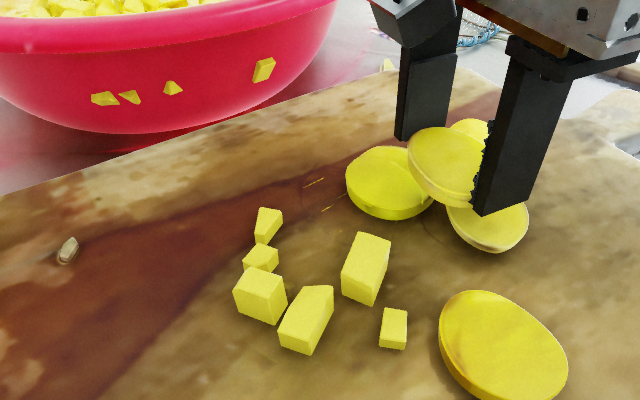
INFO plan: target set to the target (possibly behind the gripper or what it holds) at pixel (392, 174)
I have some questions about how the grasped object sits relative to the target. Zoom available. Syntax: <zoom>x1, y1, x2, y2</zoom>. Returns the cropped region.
<zoom>250, 40, 570, 360</zoom>
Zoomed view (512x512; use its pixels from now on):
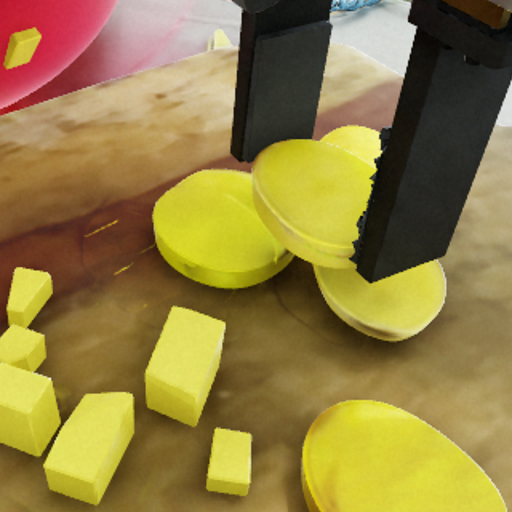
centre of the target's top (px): (228, 215)
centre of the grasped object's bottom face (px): (319, 212)
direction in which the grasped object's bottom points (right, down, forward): [0.01, 0.75, 0.66]
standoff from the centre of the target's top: 20.0 mm
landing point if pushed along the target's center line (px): (309, 258)
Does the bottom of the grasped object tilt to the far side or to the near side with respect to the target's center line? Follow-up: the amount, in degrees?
0.6° to the near side
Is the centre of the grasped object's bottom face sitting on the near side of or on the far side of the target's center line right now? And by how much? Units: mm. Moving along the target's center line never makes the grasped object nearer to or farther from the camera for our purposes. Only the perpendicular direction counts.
16.5 mm to the near side
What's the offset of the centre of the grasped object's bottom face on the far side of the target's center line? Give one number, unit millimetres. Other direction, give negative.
-16.5
